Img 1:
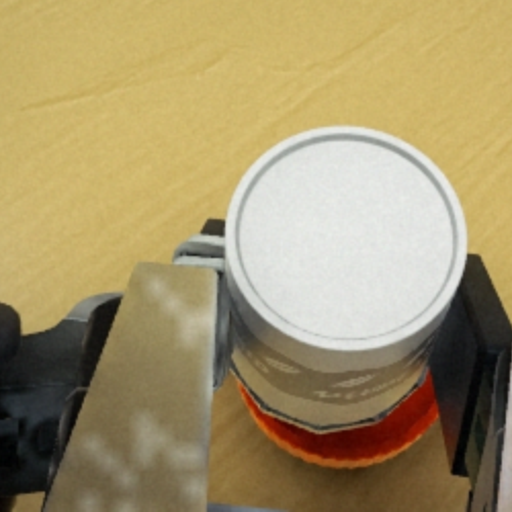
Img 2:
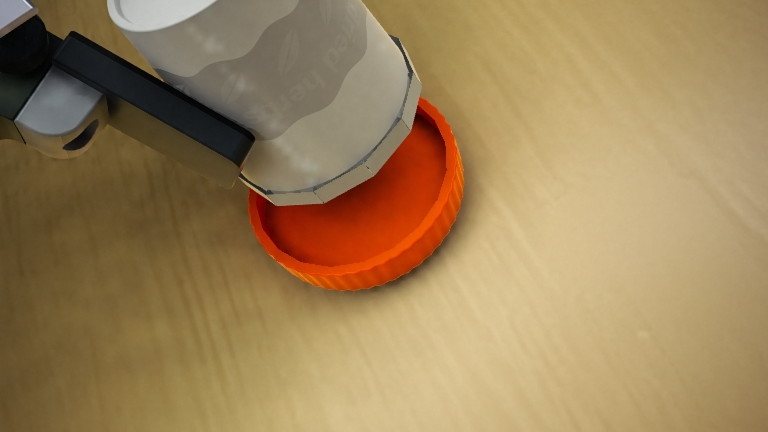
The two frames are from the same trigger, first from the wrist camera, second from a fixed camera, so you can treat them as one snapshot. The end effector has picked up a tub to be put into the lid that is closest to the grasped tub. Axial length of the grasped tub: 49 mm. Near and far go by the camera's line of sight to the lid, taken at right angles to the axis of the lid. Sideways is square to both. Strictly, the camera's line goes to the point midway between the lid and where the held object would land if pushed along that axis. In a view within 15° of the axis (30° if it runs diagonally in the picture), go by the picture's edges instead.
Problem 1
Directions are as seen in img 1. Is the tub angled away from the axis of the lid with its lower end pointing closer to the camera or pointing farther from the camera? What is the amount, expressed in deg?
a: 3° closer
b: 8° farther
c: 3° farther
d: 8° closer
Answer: b
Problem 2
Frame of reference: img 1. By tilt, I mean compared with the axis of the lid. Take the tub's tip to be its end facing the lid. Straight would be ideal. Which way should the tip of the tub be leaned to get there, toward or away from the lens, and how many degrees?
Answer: Toward the lens, 8°
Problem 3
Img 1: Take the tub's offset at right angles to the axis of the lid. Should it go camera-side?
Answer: No.
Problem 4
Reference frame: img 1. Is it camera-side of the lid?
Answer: Yes.
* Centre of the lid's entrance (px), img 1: (346, 343)
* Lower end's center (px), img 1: (330, 321)
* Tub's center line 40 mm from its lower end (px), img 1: (343, 251)
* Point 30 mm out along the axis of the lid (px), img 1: (360, 284)
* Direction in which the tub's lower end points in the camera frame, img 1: [-0.09, 0.45, 0.89]
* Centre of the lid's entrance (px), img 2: (348, 174)
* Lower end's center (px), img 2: (326, 118)
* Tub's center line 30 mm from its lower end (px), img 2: (250, 25)
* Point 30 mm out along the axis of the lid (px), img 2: (296, 97)
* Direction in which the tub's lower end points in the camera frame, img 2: [0.43, 0.51, 0.74]
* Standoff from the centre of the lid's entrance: 15.4 mm
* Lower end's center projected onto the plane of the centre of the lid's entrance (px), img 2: (351, 156)
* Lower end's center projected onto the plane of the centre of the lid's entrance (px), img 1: (325, 349)
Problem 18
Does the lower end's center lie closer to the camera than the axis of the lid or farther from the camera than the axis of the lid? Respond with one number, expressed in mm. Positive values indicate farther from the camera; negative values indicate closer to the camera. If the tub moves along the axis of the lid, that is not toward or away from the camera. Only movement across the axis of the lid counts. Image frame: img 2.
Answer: 4.1
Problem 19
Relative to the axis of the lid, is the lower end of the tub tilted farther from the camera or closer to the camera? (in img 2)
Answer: Closer
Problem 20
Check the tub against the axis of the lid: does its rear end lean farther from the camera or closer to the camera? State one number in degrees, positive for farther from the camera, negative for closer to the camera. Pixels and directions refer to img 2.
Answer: 7
